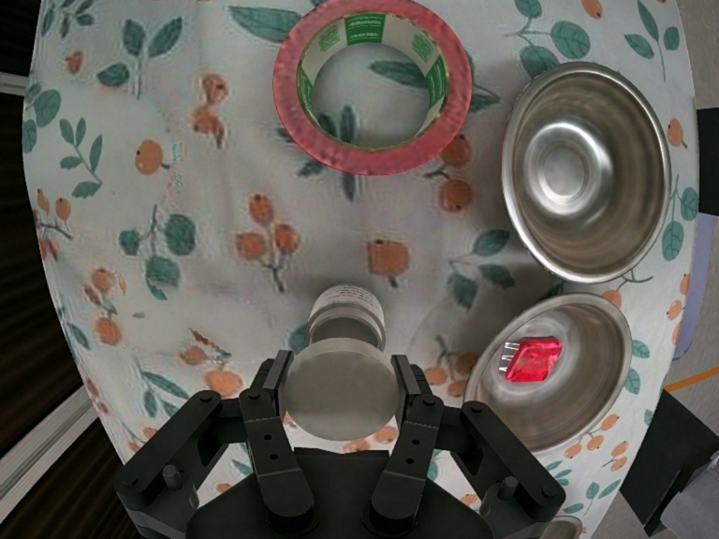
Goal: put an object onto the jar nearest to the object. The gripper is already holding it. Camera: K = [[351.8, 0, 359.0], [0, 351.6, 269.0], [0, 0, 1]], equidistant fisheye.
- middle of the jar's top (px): [343, 349]
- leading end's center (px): [341, 385]
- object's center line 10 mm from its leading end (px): [341, 398]
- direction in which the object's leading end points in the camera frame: [-0.04, -0.28, 0.96]
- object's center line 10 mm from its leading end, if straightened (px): [340, 397]
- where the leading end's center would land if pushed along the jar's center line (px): [345, 350]
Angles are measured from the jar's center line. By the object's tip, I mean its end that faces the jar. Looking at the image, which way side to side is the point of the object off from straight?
Left
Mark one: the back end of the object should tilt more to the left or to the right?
left
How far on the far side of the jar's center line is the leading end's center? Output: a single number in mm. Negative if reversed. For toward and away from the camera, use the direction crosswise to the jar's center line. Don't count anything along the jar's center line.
+0.2
